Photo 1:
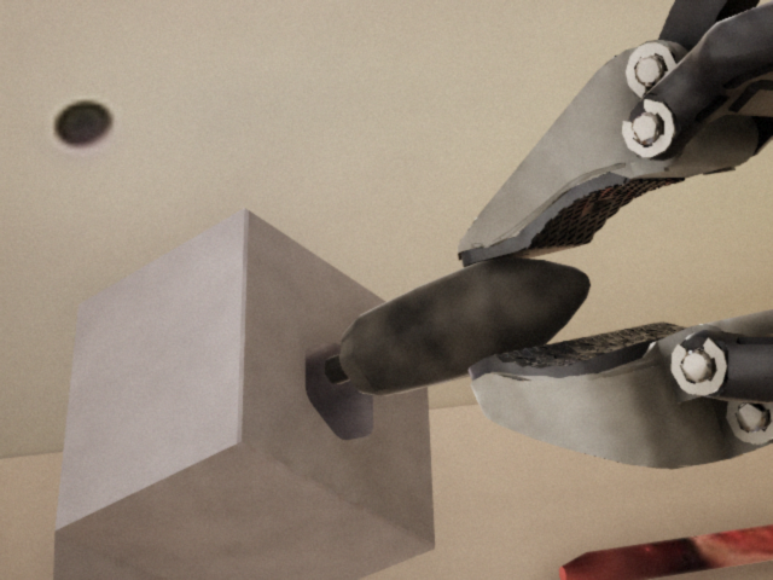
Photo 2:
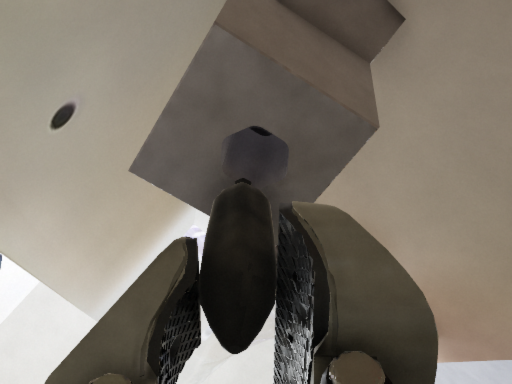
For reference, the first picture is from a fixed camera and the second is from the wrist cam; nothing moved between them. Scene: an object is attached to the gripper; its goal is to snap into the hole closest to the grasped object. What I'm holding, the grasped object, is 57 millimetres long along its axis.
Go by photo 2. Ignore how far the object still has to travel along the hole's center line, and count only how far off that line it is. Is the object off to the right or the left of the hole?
It's off to the left.

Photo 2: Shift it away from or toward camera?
Toward

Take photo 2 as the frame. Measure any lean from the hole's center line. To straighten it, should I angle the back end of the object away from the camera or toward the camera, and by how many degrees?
Toward the camera, 3 degrees

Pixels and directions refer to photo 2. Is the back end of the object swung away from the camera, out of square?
Yes

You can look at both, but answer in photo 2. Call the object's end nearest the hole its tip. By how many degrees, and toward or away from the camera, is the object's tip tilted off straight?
3 degrees, toward the camera.

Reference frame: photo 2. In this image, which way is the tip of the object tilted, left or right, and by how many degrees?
Left, 6 degrees

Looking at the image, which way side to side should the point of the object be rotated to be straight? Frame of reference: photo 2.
Right

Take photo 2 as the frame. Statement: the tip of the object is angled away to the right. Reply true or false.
false
